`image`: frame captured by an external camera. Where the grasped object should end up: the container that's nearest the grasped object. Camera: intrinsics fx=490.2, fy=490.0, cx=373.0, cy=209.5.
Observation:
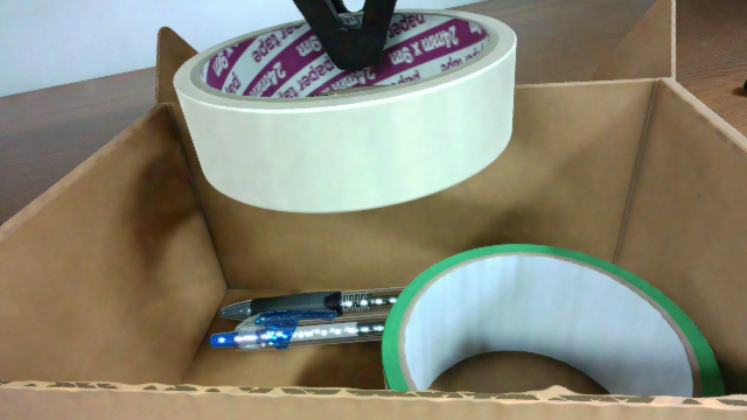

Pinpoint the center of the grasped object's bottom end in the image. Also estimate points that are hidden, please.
(355, 130)
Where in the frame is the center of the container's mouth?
(380, 182)
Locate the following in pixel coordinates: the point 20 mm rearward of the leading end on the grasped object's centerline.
(346, 63)
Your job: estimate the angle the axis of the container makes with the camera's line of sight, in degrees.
60 degrees
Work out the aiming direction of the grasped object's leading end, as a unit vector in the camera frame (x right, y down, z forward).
[0.11, 0.83, 0.54]
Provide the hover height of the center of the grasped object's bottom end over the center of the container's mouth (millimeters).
4.7 mm
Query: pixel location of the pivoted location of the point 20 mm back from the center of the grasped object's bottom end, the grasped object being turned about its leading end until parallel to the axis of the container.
(347, 63)
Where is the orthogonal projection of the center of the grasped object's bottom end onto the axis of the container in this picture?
(379, 166)
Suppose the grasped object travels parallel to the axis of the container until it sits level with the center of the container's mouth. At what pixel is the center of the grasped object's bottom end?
(357, 144)
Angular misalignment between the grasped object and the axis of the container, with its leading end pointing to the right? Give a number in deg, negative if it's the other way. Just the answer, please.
1
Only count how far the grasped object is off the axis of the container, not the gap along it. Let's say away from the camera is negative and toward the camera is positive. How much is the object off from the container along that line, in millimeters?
-24.5 mm
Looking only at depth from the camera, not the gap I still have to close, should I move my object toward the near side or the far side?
Toward the near side.
